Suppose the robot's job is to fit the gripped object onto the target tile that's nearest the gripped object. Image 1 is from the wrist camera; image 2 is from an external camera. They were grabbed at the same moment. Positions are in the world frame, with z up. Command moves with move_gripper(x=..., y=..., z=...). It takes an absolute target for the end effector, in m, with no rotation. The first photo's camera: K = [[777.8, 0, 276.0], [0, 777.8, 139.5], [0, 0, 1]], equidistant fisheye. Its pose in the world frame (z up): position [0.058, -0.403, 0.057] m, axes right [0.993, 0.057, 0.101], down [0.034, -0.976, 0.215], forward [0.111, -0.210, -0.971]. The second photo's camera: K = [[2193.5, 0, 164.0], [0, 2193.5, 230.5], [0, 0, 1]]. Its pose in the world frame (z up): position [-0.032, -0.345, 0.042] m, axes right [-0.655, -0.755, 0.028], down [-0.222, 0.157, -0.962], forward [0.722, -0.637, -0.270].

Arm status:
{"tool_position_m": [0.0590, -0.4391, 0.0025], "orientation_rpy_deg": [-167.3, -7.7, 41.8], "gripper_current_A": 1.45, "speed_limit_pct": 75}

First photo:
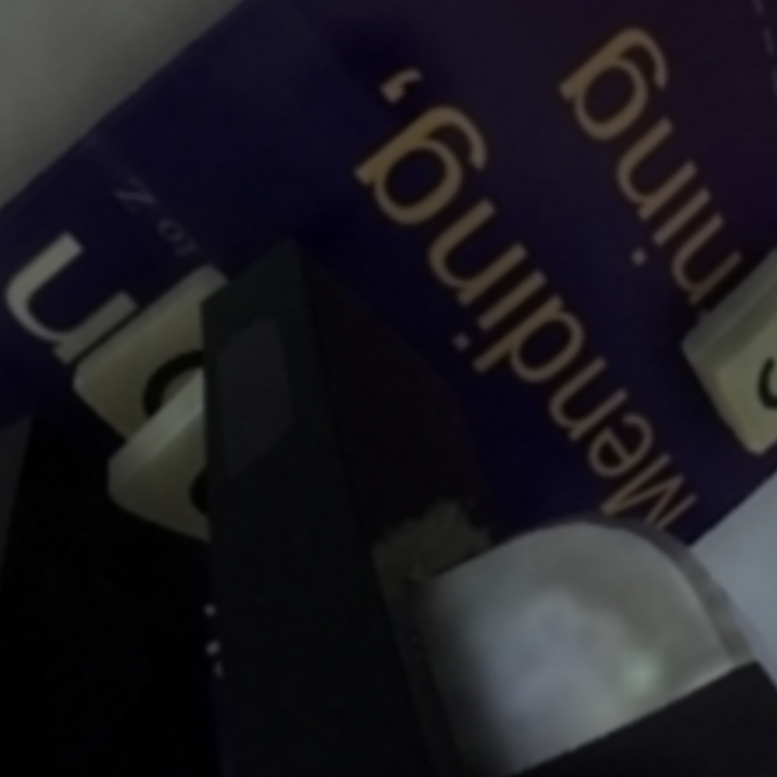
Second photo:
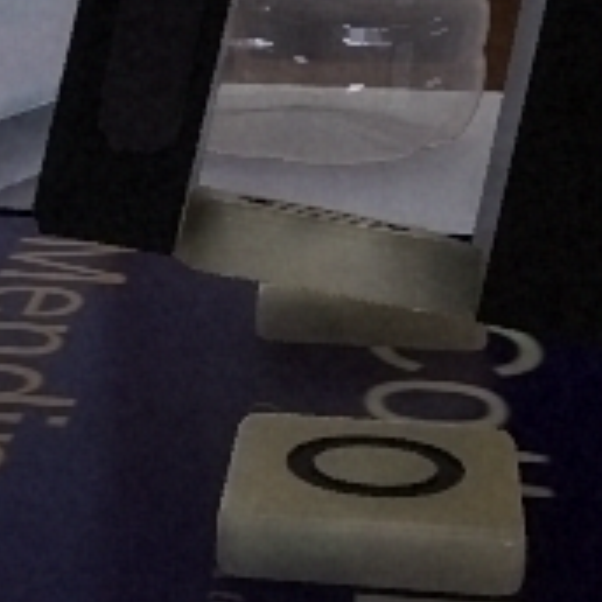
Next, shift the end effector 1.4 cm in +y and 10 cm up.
move_gripper(x=0.0590, y=-0.4251, z=0.1025)
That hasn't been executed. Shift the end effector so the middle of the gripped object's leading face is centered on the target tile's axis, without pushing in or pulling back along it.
move_gripper(x=0.0546, y=-0.4413, z=0.0025)
